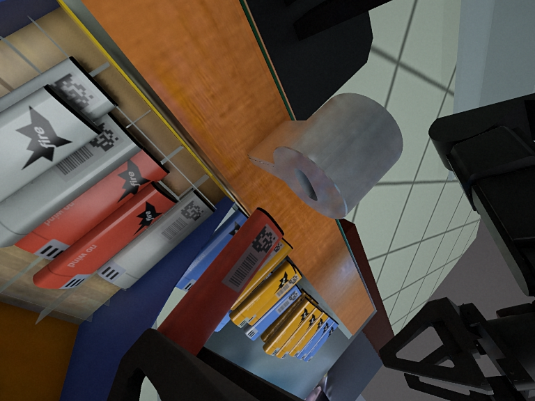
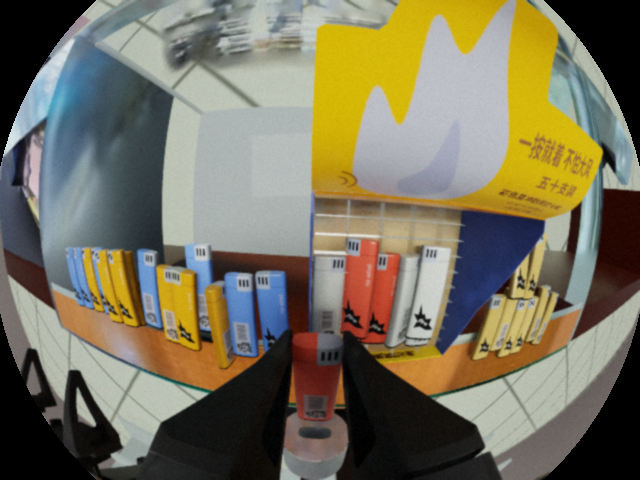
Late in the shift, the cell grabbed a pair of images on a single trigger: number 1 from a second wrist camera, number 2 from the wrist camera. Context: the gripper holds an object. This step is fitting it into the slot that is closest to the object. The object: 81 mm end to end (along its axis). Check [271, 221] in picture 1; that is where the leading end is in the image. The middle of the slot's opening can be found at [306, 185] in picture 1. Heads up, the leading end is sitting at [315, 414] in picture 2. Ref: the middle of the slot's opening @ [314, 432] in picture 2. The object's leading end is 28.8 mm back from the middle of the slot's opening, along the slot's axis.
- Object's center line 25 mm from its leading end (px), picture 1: [242, 258]
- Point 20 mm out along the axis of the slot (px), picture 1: [281, 209]
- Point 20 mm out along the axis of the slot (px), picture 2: [315, 419]
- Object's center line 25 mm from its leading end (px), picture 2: [315, 398]
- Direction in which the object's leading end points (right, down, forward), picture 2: [-0.03, 0.94, 0.35]
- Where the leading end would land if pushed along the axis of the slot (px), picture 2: [314, 433]
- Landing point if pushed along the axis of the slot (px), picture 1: [307, 186]
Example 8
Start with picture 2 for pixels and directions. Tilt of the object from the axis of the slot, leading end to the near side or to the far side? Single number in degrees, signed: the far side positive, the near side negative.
11
